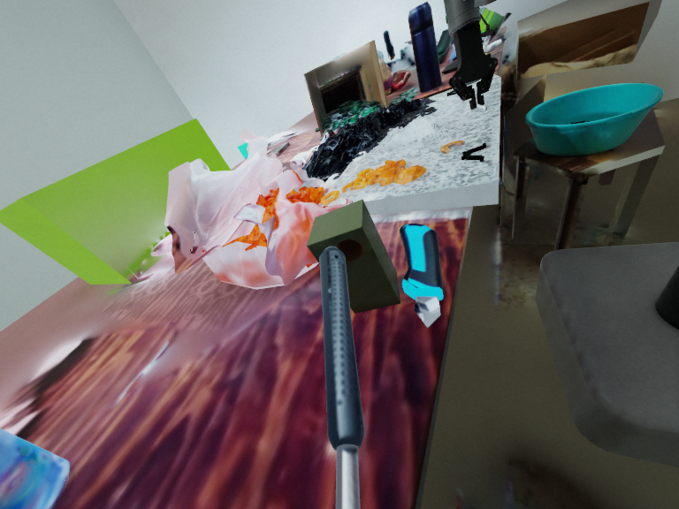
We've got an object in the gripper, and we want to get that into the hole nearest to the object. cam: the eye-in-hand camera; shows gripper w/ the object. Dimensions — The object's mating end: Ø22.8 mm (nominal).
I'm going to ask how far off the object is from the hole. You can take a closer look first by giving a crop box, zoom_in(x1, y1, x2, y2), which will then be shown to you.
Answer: zoom_in(270, 200, 390, 320)
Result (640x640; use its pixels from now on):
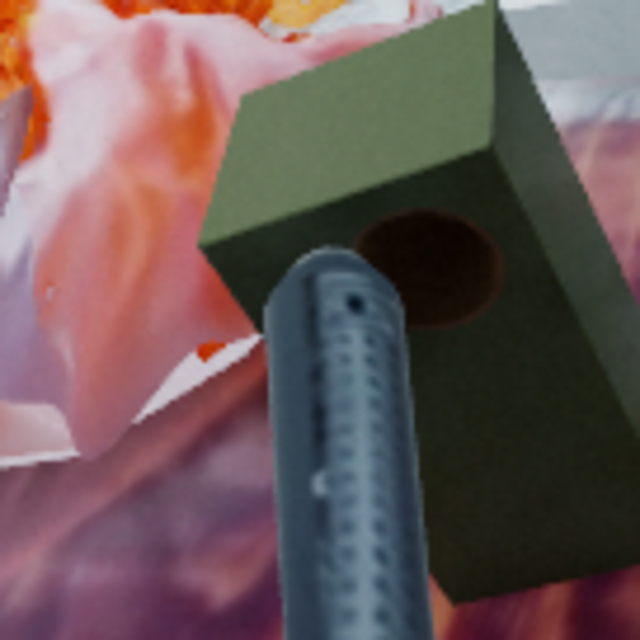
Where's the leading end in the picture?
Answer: (331, 279)
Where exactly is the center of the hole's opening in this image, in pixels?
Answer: (424, 271)
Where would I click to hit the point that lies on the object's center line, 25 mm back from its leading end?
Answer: (335, 375)
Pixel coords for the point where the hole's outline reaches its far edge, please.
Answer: (416, 324)
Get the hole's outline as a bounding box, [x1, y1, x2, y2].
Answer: [352, 212, 498, 325]
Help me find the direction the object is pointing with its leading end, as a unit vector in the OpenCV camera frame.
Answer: [-0.05, -0.61, 0.79]
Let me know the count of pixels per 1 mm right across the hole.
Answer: 5.8
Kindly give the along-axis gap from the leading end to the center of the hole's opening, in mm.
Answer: 3
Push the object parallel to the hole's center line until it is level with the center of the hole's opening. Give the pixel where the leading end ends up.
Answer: (333, 267)
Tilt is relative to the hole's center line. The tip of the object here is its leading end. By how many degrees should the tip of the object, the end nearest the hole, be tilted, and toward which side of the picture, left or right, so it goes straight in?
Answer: 7° to the right
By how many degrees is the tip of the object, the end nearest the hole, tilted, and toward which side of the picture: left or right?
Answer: 7° to the left
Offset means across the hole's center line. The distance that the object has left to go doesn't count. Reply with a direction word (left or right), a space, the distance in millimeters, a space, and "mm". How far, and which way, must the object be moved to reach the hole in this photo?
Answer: right 16 mm
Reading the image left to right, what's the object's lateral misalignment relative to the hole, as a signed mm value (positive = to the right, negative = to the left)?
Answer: -16 mm
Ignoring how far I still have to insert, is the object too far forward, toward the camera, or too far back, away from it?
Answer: It's too far back.
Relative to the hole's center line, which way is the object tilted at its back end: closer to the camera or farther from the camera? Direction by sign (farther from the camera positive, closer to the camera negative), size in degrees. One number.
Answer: -4
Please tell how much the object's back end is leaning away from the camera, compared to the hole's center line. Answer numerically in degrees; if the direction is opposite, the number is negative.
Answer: -4
